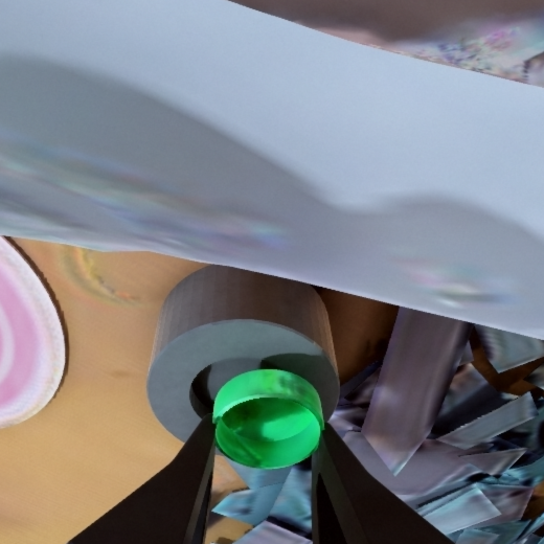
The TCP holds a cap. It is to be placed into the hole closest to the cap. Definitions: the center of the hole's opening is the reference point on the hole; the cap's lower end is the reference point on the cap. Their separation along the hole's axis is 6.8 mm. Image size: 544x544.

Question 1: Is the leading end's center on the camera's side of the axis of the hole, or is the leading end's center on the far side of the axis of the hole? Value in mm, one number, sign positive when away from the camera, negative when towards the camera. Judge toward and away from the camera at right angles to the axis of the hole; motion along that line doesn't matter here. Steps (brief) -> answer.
Leading end at (267, 405), hole at (243, 397)
Gap along the axis ≈ 6.8 mm
Pushed straight in, it lands at (266, 388)
Its miss has a component of 8.2 px towards the camera
Scale that way ≈ 2.47 px/mm
Offset = 8.2 / 2.47 = 3.3 mm
=> -3.3
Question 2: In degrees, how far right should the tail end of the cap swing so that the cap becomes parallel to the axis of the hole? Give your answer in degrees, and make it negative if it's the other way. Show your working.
Leading end at (267, 405)
10 mm back along its center line: (267, 432)
If it were straight, that would be at (268, 432)
The difference has a component of 0.5 px left
At about 3.77 px/mm, that's 0.5 / 3.77 = 0.1 mm
Its tail end leans asin(0.1 / 10) = 1° that way, so its leading end points right
=> 1
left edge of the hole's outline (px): (189, 397)
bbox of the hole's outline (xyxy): [189, 356, 297, 433]
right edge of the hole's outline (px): (297, 396)
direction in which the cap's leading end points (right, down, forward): [0.00, -0.53, 0.85]
